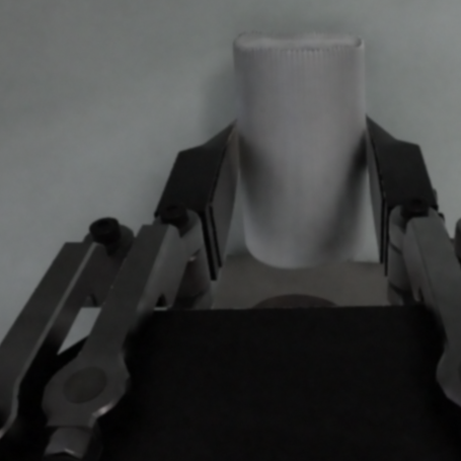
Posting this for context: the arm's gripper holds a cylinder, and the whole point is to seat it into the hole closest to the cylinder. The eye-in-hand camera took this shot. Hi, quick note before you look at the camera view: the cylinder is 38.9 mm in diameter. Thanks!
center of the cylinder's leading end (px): (306, 242)
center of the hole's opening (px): (299, 328)
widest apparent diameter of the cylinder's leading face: 118 px
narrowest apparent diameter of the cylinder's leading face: 56 px
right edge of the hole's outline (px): (359, 332)
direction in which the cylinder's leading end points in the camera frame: [0.03, 0.94, 0.34]
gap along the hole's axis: 30.8 mm
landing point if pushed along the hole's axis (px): (300, 324)
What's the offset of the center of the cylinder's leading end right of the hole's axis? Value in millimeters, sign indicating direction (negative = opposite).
0.1
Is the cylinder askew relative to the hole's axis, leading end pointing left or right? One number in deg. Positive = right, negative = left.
6.0
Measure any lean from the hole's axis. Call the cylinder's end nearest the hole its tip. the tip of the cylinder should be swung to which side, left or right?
left
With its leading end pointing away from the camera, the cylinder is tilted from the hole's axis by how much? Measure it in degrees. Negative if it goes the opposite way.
-1.2
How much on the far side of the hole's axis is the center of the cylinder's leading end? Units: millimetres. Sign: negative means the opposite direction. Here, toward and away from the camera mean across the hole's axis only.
2.0
